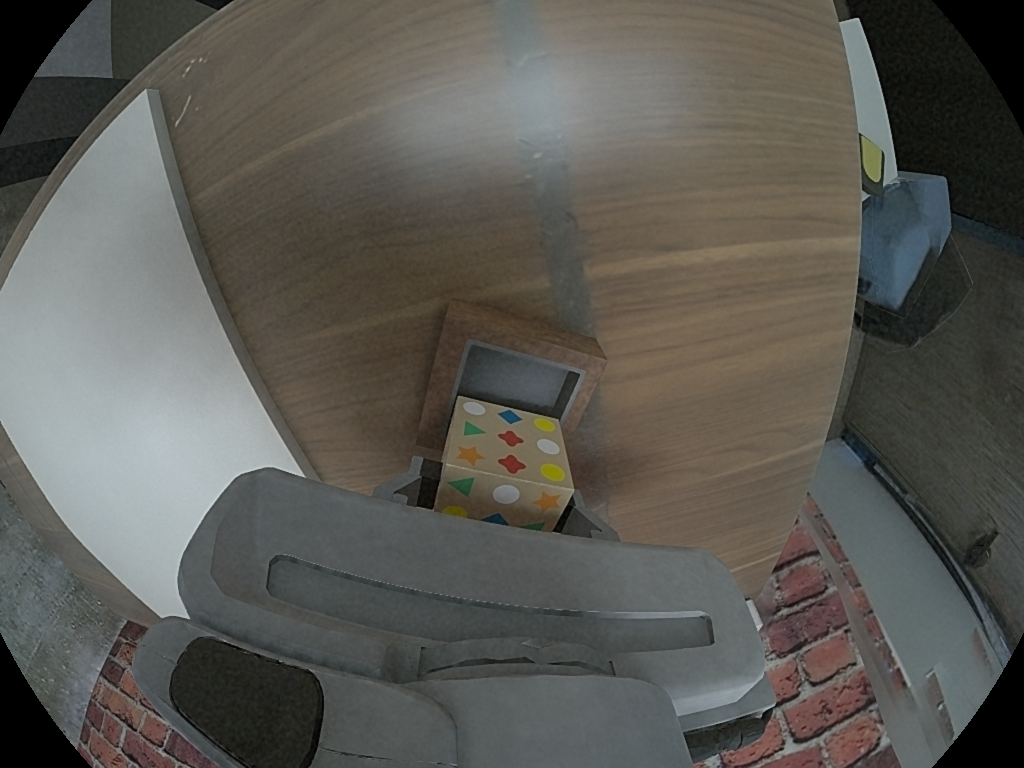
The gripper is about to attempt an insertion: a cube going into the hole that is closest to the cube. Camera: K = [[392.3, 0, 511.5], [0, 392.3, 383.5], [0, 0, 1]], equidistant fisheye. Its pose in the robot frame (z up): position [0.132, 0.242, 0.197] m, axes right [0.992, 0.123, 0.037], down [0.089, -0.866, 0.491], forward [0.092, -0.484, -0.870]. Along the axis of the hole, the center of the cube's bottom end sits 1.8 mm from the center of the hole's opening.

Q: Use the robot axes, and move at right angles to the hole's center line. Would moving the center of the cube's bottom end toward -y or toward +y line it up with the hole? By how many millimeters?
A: +y, 26.1 mm
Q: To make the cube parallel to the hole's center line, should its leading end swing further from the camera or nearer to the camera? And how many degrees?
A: Nearer, 1.1°
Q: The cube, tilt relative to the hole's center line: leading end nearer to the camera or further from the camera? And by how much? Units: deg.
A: Further, 1.1°
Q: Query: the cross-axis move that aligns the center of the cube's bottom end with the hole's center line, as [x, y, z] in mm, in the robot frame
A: [4.8, 26.1, 0.0]
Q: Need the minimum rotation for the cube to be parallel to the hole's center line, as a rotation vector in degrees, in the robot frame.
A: [1, 1, 0]
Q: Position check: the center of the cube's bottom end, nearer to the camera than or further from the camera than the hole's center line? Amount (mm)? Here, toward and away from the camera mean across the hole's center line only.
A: Further, 25.2 mm
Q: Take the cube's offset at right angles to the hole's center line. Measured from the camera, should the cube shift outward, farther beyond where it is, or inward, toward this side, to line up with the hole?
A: Inward
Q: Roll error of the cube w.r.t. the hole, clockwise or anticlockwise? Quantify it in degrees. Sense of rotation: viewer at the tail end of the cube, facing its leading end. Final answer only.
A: Anticlockwise, 1.0°
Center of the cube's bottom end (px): [495, 447]
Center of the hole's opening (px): [510, 406]
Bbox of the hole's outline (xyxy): [445, 343, 580, 458]
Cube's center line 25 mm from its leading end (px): [495, 478]
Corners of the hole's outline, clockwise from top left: [470, 343], [580, 373], [542, 458], [445, 436]
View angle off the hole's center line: 32.8°
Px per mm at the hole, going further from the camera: 1.6
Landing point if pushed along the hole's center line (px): [495, 445]
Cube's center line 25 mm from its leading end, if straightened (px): [495, 479]
